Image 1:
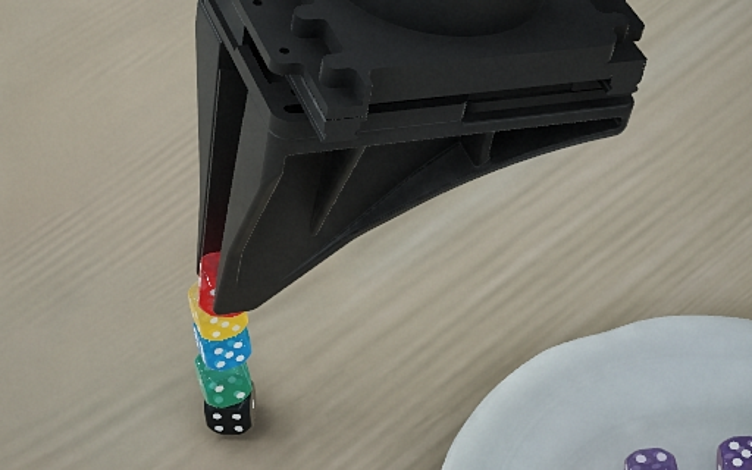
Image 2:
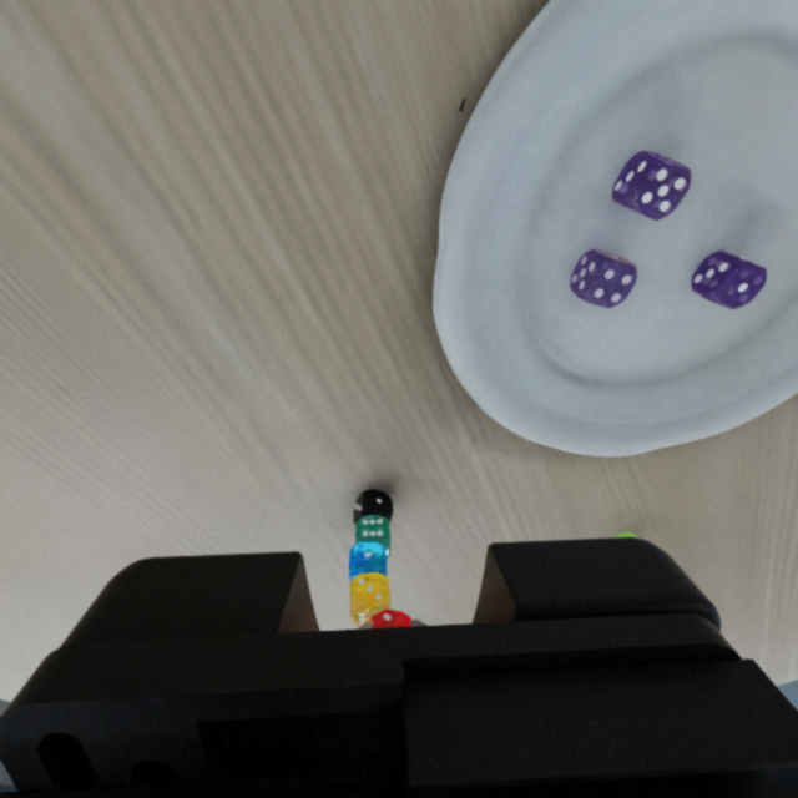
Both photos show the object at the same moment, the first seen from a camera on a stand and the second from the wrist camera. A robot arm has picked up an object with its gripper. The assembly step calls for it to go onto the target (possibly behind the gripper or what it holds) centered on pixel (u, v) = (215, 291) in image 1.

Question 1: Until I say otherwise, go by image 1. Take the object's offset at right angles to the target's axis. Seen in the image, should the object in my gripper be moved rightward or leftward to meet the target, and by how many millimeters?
Leftward, 1 mm

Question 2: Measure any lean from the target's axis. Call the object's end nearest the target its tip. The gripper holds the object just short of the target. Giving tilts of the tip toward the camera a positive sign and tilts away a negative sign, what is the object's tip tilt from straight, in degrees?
+3°

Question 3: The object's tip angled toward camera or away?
toward

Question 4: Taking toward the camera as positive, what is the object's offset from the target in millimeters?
6 mm

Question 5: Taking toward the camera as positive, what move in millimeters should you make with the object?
-6 mm

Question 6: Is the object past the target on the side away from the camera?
No

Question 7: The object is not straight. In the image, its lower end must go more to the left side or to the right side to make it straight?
right
